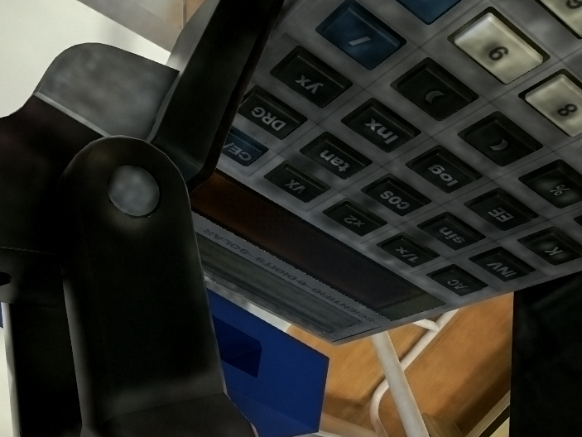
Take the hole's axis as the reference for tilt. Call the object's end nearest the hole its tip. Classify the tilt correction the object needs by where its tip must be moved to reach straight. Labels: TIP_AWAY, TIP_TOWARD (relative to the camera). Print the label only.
TIP_TOWARD
